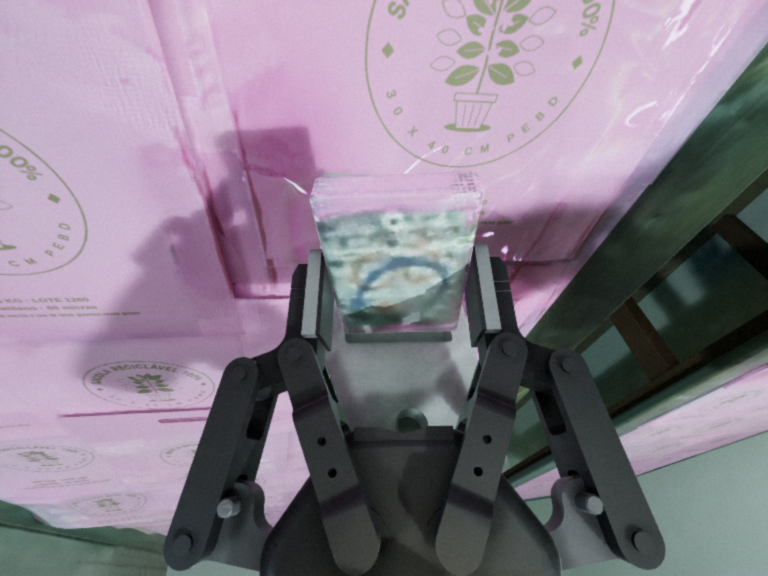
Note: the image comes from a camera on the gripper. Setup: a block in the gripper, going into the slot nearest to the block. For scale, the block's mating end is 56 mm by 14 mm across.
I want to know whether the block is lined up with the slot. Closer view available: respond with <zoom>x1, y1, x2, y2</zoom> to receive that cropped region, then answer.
<zoom>260, 160, 520, 420</zoom>
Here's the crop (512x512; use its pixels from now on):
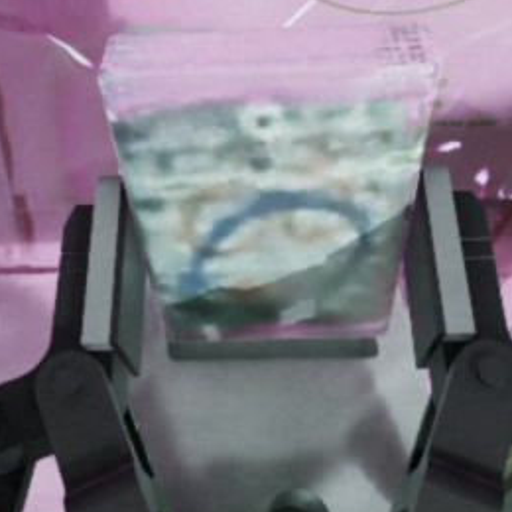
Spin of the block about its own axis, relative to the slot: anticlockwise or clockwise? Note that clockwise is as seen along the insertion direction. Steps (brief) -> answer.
Across its leading end, its midline runs from (167, 323) to (384, 317)
Matched to the slot, that would run from (167, 332) to (382, 308)
So it's rolled about 5° clockwise
Final answer: Clockwise
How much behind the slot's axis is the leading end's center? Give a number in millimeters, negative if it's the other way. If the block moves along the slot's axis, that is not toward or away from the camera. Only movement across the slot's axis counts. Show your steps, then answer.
Leading end at (275, 320), slot at (273, 335)
Gap along the axis ≈ 9.2 mm
Pushed straight in, it lands at (269, 339)
Its miss has a component of 5.4 px toward the viewer
Scale that way ≈ 3.13 px/mm
Offset = 5.4 / 3.13 = 1.7 mm
Final answer: -1.7
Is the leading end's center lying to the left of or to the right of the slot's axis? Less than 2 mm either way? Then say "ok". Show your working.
Leading end at (275, 320), slot at (273, 335)
Gap along the axis ≈ 9.2 mm
Pushed straight in, it lands at (269, 339)
Its miss has a component of 2.2 px to the left
Scale that way ≈ 3.77 px/mm
Offset = 2.2 / 3.77 = 0.6 mm
Final answer: ok
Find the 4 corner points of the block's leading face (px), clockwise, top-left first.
(169, 302), (381, 295), (388, 339), (165, 345)
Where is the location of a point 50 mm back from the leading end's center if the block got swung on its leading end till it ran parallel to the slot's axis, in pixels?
(315, 180)
